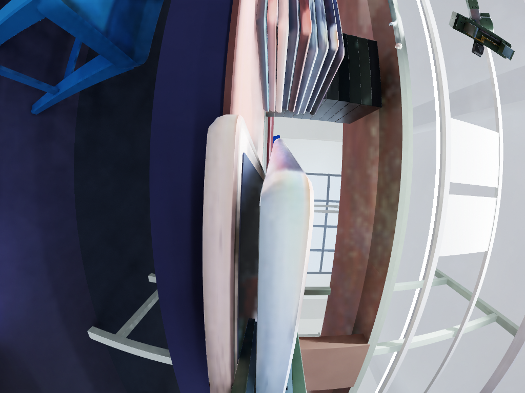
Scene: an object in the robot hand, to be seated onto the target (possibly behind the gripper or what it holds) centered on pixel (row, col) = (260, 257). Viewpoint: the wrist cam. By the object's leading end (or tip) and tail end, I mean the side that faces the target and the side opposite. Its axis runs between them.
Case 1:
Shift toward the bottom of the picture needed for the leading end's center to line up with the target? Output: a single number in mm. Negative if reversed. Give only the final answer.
14.1
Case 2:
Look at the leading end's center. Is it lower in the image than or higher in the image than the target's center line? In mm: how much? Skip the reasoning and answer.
14.1 mm higher
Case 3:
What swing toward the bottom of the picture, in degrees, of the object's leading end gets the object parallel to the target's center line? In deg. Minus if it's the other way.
0
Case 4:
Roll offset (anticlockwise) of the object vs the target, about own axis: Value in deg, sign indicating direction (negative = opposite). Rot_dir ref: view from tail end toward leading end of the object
15
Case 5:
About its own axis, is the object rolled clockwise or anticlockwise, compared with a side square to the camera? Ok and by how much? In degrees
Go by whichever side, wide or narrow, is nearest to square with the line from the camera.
28° anticlockwise
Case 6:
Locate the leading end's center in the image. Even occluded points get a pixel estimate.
(268, 246)
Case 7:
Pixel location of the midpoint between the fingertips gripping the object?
(271, 335)
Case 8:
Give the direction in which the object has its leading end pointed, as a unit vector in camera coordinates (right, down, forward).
[-1.00, -0.04, 0.05]
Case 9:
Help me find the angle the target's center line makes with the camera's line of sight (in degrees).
87
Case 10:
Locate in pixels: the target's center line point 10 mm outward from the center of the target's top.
(268, 261)
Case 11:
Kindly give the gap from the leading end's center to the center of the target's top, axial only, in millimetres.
9.5
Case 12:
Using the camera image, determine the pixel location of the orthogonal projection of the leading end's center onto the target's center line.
(267, 261)
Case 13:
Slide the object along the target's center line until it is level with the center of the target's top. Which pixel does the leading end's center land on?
(258, 245)
